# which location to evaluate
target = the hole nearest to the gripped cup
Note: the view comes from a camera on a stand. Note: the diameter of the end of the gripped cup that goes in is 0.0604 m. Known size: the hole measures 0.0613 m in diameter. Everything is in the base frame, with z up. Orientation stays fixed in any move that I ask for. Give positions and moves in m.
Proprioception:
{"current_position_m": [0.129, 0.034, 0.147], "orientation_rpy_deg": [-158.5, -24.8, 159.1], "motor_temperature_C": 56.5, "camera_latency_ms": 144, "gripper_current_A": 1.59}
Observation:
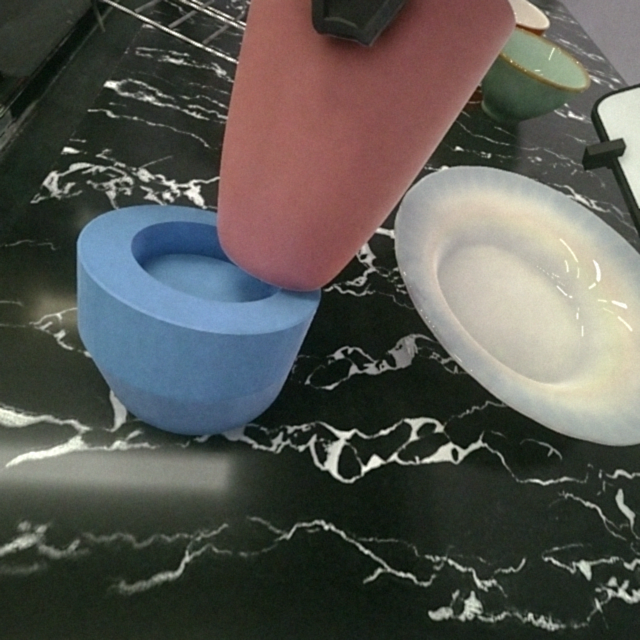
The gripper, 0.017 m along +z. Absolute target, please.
[0.129, 0.034, 0.164]
